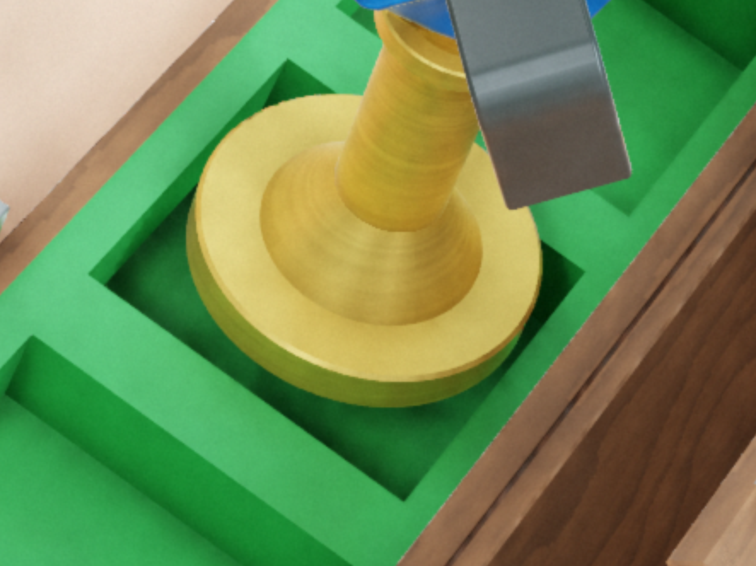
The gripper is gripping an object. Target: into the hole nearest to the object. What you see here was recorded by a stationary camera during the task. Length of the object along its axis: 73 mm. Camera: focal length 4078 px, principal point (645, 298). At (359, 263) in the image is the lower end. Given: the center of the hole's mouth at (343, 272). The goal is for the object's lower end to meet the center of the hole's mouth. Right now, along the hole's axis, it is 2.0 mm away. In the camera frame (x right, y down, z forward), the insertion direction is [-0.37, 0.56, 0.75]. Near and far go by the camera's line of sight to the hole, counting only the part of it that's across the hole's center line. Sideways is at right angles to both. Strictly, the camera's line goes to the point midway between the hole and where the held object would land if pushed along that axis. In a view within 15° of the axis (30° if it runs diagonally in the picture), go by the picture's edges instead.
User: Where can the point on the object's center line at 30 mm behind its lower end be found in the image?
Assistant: (426, 100)

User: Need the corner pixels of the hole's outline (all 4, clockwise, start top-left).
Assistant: (286, 55), (587, 271), (404, 504), (84, 274)

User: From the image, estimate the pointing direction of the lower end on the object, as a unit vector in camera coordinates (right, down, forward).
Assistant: [-0.29, 0.58, 0.76]

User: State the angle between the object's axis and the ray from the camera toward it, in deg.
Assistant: 39°

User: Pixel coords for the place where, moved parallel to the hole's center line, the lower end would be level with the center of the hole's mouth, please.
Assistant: (353, 273)

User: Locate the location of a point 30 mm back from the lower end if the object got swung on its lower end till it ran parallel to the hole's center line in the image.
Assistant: (446, 106)

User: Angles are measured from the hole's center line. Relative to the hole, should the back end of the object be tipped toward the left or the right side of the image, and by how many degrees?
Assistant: Toward the right side, 4 degrees

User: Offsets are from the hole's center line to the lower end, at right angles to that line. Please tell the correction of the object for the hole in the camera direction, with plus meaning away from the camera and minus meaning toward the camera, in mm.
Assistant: -0.7 mm

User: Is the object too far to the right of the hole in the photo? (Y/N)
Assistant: Y

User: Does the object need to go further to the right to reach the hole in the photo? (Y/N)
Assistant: N
